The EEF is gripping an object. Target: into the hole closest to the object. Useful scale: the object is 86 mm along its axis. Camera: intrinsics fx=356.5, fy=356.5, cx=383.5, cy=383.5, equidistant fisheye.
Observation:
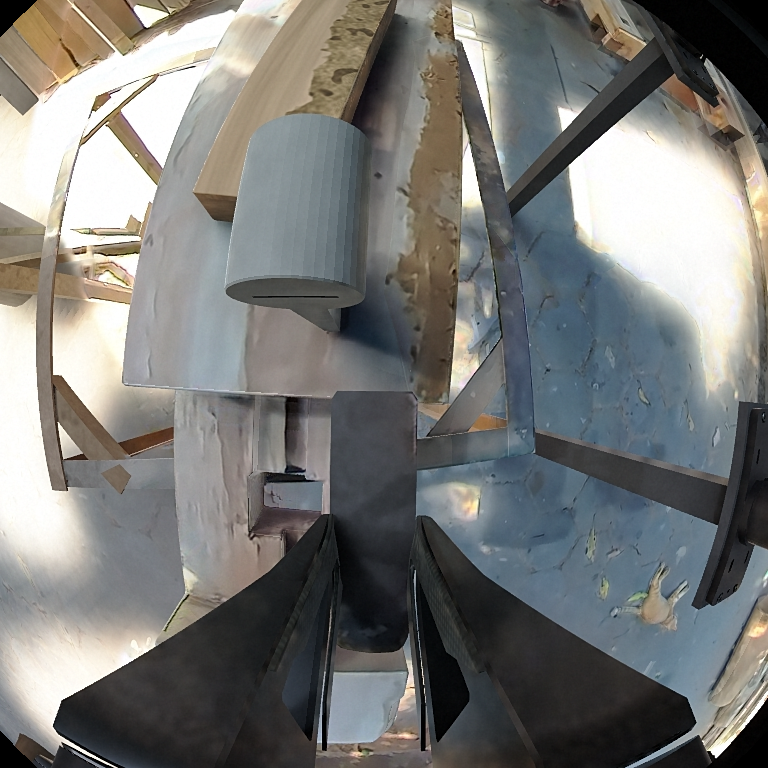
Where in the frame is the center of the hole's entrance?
(294, 296)
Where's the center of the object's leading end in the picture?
(374, 390)
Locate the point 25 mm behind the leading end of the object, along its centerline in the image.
(373, 484)
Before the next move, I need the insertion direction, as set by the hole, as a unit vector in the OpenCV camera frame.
[0.03, -1.00, -0.01]
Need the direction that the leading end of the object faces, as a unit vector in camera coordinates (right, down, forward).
[0.02, -1.00, -0.01]
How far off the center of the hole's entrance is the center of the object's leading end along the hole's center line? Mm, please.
24.8 mm
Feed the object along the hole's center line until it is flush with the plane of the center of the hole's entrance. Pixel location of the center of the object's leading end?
(378, 296)
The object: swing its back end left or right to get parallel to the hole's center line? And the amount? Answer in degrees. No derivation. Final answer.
1° left
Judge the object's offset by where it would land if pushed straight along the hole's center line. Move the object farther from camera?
Yes
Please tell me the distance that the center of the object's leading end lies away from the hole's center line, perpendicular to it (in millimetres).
22.9
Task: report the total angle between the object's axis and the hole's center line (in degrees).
1
